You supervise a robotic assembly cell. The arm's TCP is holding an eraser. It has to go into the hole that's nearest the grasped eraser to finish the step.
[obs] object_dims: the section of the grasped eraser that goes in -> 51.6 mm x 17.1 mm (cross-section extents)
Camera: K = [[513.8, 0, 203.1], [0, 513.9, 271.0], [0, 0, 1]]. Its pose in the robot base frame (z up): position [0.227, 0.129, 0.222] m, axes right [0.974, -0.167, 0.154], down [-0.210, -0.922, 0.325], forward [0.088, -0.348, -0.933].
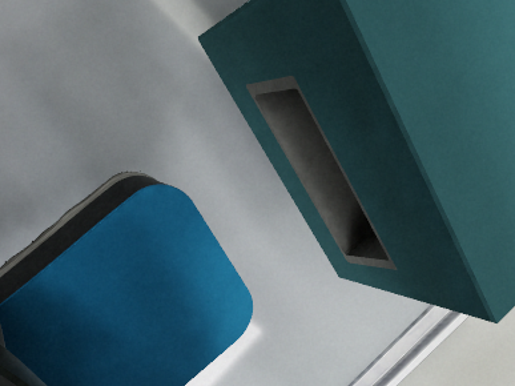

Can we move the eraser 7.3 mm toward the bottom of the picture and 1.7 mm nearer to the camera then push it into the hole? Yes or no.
No. Roll the eraser 10° anticlockwise, as seen from its back end. Then make that move, and guide it straight in.

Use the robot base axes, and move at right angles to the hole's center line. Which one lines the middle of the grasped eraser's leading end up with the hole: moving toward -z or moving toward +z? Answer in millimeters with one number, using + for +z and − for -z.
4.0

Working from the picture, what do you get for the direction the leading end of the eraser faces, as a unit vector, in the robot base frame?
[0.88, 0.40, -0.25]

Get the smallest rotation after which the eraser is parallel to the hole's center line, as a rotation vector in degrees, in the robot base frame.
[-1, 1, -1]

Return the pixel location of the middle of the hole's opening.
(322, 180)

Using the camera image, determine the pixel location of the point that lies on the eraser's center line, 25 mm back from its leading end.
(133, 300)

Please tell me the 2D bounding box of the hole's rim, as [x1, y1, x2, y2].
[254, 89, 386, 260]

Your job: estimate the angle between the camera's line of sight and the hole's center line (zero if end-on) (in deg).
63°

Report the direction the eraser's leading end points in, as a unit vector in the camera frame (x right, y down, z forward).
[0.76, -0.63, 0.17]

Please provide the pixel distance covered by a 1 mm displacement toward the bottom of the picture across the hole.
3.8

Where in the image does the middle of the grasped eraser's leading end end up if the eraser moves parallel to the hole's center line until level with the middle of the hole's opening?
(303, 161)
